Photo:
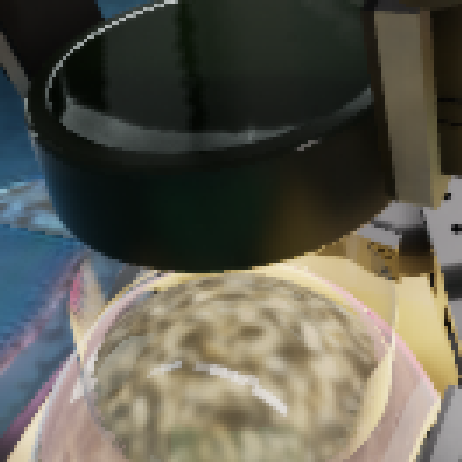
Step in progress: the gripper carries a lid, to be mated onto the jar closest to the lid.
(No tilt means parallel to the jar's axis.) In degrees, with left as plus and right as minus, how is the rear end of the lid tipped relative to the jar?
+6°
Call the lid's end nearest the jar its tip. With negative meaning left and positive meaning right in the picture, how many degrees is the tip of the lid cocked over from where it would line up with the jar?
6°
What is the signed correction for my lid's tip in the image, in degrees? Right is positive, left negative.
-6°
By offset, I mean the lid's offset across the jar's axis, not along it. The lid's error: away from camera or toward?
Away from the camera.
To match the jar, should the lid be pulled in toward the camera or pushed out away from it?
Pulled in
